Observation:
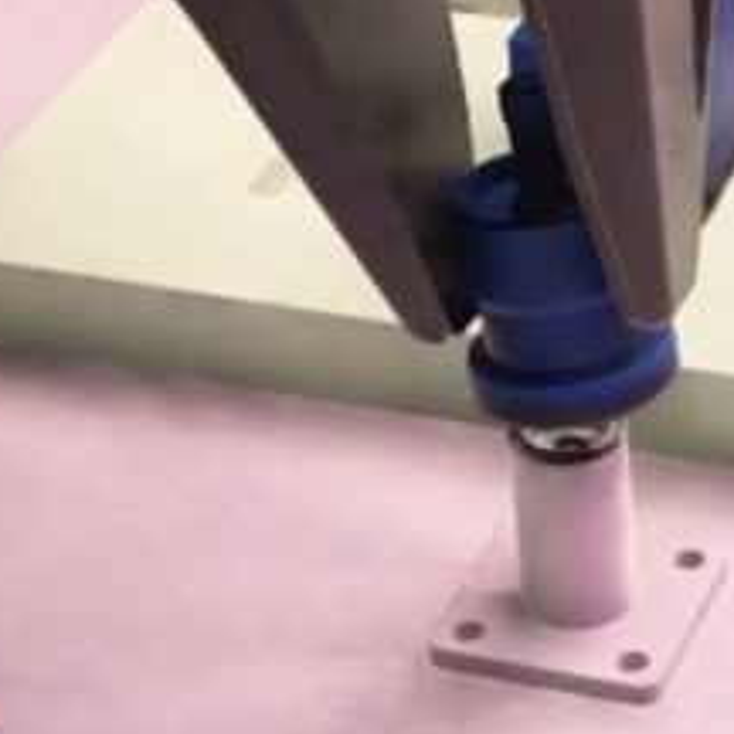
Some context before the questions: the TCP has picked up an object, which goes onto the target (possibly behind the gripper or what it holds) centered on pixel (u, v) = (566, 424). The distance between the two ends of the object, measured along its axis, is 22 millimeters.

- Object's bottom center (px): [576, 382]
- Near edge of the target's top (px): [569, 459]
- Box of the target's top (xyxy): [506, 390, 626, 459]
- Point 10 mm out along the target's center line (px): [557, 303]
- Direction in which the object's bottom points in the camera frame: [0.16, 0.86, 0.48]
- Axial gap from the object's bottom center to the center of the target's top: 6 mm
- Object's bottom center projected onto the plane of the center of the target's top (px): [581, 460]
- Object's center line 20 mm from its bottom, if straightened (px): [557, 124]
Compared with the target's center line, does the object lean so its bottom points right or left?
Right
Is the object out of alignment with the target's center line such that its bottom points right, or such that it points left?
Right
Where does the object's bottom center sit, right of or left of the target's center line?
Right
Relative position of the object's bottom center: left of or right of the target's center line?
Right
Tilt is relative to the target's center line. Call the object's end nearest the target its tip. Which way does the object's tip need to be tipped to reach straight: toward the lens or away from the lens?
Away from the lens, by 7.6°.
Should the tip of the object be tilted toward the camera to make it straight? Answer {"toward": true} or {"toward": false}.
{"toward": false}
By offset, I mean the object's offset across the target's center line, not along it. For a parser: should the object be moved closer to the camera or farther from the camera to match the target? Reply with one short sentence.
It should be moved farther from the camera.
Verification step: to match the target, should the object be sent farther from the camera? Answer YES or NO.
YES
